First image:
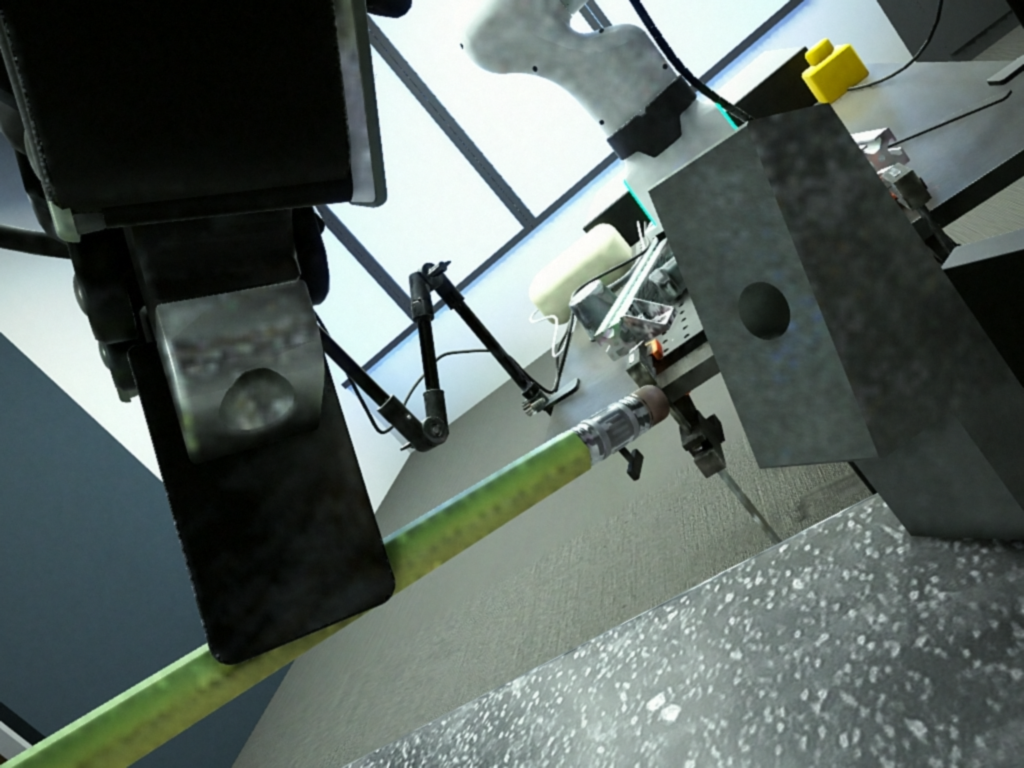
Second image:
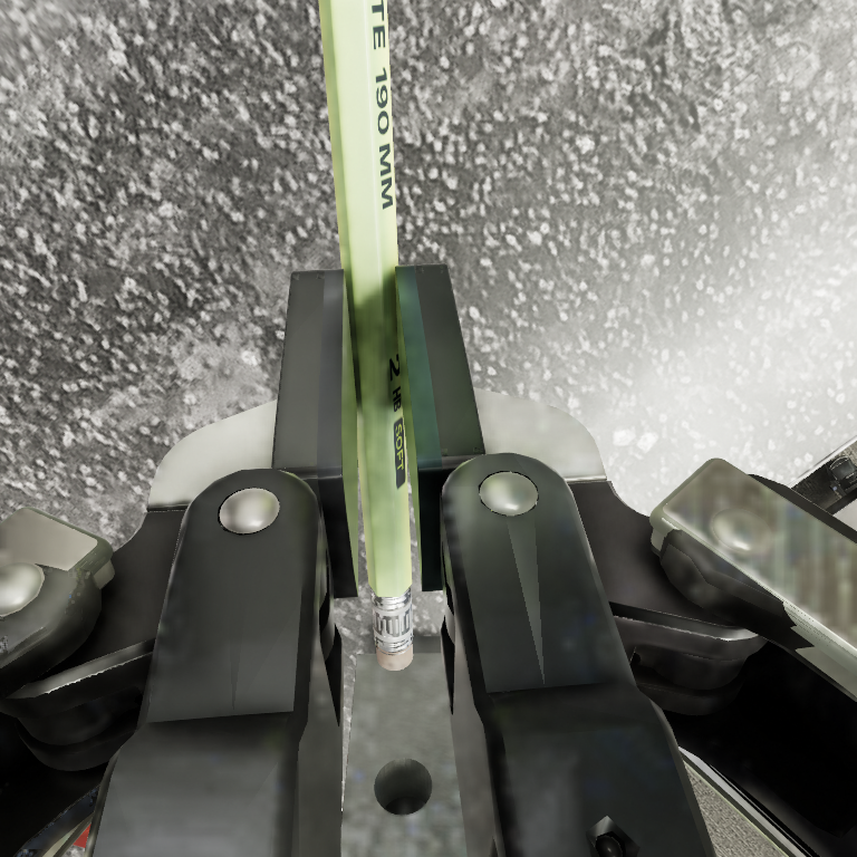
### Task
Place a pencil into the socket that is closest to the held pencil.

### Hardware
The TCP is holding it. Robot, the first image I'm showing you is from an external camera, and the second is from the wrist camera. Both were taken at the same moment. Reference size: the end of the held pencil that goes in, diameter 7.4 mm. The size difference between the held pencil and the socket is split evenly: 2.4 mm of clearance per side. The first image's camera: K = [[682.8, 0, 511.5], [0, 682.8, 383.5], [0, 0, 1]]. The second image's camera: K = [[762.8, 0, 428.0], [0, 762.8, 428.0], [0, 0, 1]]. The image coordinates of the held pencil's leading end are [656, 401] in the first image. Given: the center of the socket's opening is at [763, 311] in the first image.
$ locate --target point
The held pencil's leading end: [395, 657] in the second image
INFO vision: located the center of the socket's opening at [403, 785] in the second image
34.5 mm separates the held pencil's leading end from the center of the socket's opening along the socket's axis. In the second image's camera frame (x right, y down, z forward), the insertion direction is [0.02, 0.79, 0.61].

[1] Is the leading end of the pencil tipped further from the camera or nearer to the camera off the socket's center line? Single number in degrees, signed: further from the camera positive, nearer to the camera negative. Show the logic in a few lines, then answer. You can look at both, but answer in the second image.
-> If it were straight, the pencil would be seen about 36° from end-on
It's seen about 40° from end-on
Its tail end leans 40 - 36 = 4° further from the camera, so its leading end points nearer to the camera
=> -4
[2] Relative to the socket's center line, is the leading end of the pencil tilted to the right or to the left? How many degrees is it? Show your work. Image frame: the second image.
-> Leading end at [395, 657]
50 mm back along its center line: [381, 437]
If it were straight, that would be at [379, 453]
The difference has a component of 3.2 px to the right
At about 6.61 px/mm, that's 3.2 / 6.61 = 0.5 mm
Its tail end leans asin(0.5 / 50) = 1° that way, so its leading end points to the left
=> 1° left
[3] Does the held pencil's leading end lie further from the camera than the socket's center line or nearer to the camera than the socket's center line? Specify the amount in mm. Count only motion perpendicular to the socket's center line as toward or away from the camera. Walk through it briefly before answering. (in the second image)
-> The second image: leading end at [395, 657], socket at [403, 785]
The first image: leading end at [656, 401], socket at [763, 311]
Let g be the gap along the axis, d the offset away from the second image's camera, and s the offset to the right in the second image
s ≈ 0.4 mm
In the second image it looks 22.0 mm out along the axis: 0.46 g + 0.89 d = 22.0
In the first image it looks 22.4 mm out along the axis: 0.65 g - 0.02 d + 0.76 s = 22.4
Solving: g = 34.2 mm, d = 7.0 mm
=> 7.0 mm further
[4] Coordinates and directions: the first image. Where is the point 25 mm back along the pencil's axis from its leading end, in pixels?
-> [550, 466]
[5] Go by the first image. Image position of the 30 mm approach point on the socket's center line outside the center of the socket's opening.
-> [658, 358]
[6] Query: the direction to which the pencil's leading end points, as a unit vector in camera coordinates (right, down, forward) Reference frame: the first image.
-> [0.78, -0.40, 0.48]
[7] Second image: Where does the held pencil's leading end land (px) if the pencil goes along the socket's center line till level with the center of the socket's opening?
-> [402, 755]
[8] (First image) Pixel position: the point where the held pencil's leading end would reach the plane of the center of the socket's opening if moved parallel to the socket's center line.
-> [777, 342]
